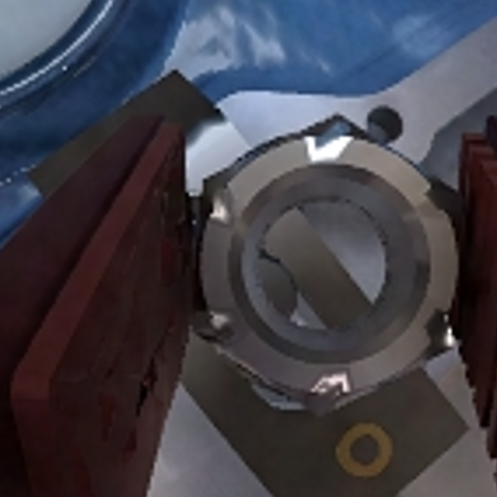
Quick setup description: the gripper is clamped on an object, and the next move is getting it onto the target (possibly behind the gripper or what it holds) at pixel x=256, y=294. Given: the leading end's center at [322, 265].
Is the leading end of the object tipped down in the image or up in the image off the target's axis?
up

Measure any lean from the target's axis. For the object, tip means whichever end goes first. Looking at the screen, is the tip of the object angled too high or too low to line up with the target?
Too high

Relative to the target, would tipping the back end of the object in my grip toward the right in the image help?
Yes

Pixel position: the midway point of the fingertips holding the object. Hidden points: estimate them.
[325, 219]

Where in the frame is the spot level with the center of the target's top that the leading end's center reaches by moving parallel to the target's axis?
[279, 290]

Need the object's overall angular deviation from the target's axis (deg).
12
